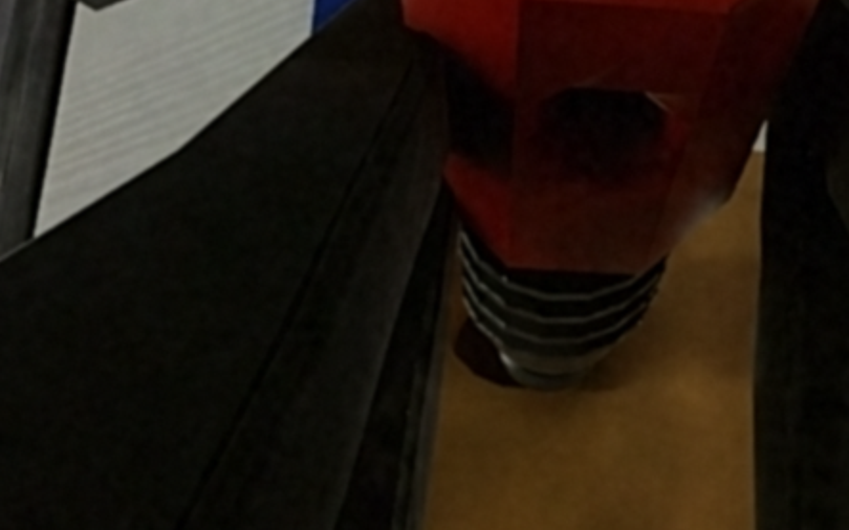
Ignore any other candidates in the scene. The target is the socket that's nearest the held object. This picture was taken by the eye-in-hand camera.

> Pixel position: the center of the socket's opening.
[523, 303]

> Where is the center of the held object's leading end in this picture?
[547, 346]

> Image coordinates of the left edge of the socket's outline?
[439, 301]

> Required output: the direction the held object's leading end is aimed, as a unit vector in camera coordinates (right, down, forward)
[-0.10, 0.54, 0.83]

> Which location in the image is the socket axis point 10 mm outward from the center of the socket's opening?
[525, 281]

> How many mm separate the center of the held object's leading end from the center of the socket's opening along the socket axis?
Hard to tell when looking along the axis: roughly 0 to 10 mm. A look from the side would settle it.

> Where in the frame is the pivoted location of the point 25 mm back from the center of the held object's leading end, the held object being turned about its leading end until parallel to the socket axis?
[557, 291]

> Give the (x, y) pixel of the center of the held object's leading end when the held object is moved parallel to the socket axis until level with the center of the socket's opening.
[547, 348]

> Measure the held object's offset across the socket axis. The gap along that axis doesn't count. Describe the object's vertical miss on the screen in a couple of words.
Too far down

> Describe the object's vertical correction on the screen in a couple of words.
Move it up

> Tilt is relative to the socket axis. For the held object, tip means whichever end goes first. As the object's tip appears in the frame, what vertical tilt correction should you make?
Tip tilted up

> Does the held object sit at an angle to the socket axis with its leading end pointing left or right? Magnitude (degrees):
0.8 degrees left
